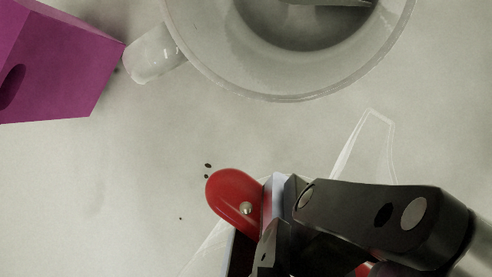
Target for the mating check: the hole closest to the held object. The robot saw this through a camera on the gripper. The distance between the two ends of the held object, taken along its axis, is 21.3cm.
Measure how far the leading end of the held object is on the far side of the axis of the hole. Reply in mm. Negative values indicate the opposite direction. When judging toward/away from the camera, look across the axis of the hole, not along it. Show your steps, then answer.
Leading end at (209, 177), hole at (10, 87)
Gap along the axis ≈ 77.1 mm
Pushed straight in, it lands at (24, 72)
Its miss has a component of 3.8 px away from the camera
Scale that way ≈ 1.36 px/mm
Offset = 3.8 / 1.36 = 2.8 mm
=> 2.8

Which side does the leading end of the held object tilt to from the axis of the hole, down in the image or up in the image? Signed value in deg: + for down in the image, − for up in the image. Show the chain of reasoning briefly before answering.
Leading end at (209, 177)
10 mm back along its center line: (231, 193)
If it were straight, that would be at (233, 191)
The difference has a component of 3.2 px down in the image
At about 2.81 px/mm, that's 3.2 / 2.81 = 1.1 mm
Its tail end leans asin(1.1 / 10) = 6° that way, so its leading end points up in the image
=> -6

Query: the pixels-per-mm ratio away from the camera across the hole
1.4

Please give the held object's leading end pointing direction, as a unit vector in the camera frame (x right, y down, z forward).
[-0.81, -0.58, 0.08]
